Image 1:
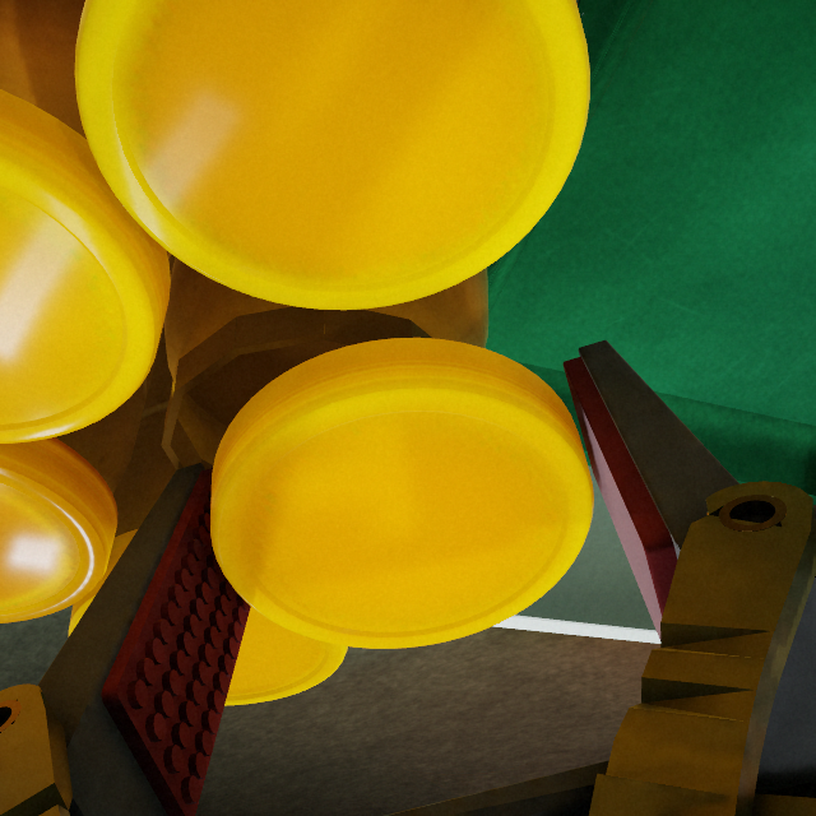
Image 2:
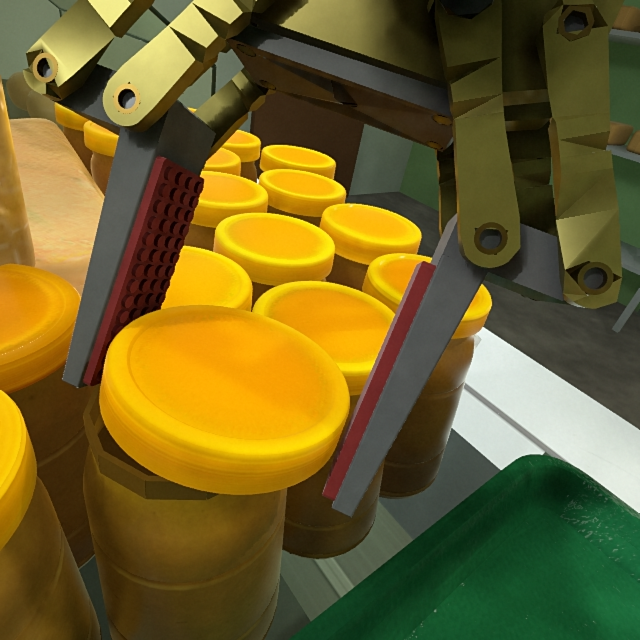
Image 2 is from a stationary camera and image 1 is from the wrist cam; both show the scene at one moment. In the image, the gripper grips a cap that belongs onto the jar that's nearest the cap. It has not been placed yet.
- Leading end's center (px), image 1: (399, 488)
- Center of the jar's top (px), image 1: (322, 447)
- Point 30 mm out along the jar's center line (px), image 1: (320, 609)
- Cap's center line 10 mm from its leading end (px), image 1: (405, 534)
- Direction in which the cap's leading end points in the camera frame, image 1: [-0.10, -0.64, 0.76]
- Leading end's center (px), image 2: (229, 396)
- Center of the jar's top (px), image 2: (191, 400)
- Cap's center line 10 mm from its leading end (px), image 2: (238, 365)
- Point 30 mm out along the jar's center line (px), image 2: (194, 309)
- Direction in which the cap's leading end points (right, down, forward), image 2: [-0.31, 0.85, 0.44]
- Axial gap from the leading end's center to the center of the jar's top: 9.6 mm
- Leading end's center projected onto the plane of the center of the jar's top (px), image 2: (226, 423)
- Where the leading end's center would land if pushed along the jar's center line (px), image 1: (397, 441)

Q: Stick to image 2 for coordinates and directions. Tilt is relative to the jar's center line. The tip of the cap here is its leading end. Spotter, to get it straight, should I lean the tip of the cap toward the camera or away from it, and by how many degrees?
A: Away from the camera, 5°

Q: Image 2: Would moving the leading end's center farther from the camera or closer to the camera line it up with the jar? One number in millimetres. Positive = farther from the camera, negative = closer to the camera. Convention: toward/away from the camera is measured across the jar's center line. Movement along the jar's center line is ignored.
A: +8.0

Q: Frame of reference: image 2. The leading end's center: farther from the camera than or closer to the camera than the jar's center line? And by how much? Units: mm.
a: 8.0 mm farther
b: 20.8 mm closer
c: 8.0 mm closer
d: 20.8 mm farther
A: c

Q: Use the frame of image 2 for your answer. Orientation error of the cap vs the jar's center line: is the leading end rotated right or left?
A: Left

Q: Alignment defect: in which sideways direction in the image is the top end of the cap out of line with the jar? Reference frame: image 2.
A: Right

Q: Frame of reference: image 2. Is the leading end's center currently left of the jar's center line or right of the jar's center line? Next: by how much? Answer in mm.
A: Right, 9.6 mm

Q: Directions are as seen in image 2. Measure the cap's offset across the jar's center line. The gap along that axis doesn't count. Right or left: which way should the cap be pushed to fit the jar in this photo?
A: It should be pushed to the left.
